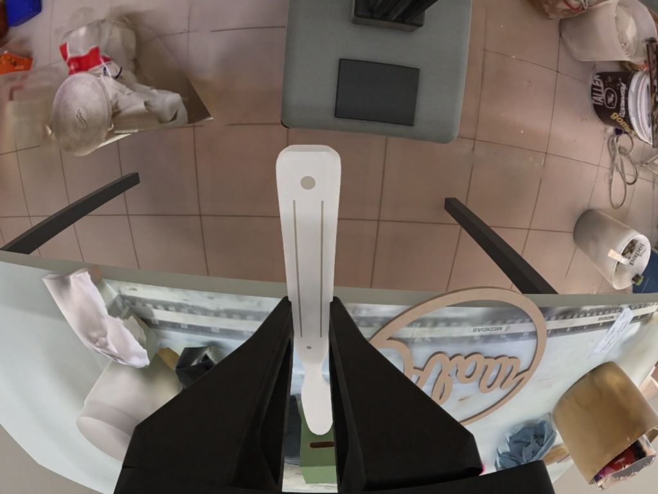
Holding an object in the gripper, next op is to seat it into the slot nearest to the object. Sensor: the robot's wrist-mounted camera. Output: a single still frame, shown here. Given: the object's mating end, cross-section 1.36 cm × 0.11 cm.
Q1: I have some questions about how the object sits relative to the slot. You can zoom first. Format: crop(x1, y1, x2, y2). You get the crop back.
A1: crop(260, 360, 360, 460)
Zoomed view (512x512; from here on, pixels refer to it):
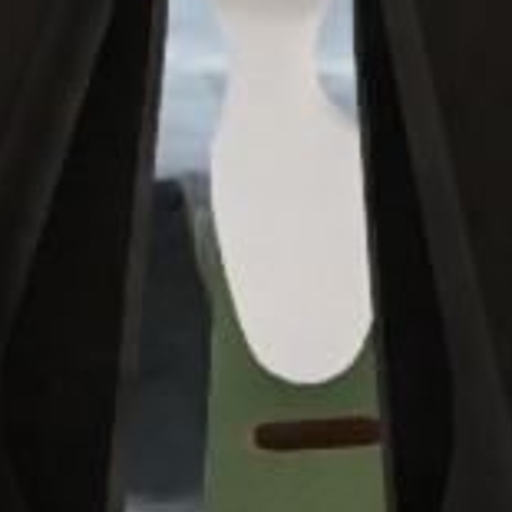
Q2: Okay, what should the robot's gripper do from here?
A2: Swing the object's rear end 4° left and 14° to the far side, pivoting on its leading end. Then slide it straight in.
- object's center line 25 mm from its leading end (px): [304, 315]
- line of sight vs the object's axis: 19°
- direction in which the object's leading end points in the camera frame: [-0.02, 0.78, 0.62]
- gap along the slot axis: 16 mm
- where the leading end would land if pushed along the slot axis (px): [317, 434]
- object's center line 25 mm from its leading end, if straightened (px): [282, 276]
